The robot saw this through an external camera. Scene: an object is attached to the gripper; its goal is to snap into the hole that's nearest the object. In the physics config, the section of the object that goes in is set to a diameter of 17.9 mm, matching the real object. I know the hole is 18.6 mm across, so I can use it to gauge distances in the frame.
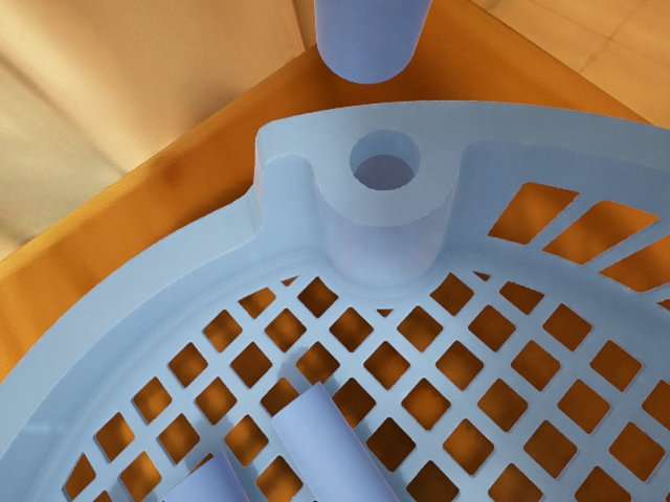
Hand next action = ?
Tilt the object's back end 8° to the left and 10° away from the viewer, pivoting on its bottom. Shift the object 4 mm to the right and 5 mm toward the viewer. Then slide it straight in.

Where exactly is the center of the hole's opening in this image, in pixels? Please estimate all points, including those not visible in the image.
[384, 159]

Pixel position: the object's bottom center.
[365, 41]

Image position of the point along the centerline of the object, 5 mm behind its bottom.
[368, 19]

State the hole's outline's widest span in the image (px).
71 px

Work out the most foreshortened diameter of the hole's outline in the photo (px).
61 px

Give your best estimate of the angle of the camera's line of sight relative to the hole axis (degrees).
33°

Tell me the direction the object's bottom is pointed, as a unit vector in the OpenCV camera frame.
[-0.01, 0.12, 0.99]

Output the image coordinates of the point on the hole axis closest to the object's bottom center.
[389, 61]

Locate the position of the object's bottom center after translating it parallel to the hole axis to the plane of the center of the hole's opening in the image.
[368, 144]
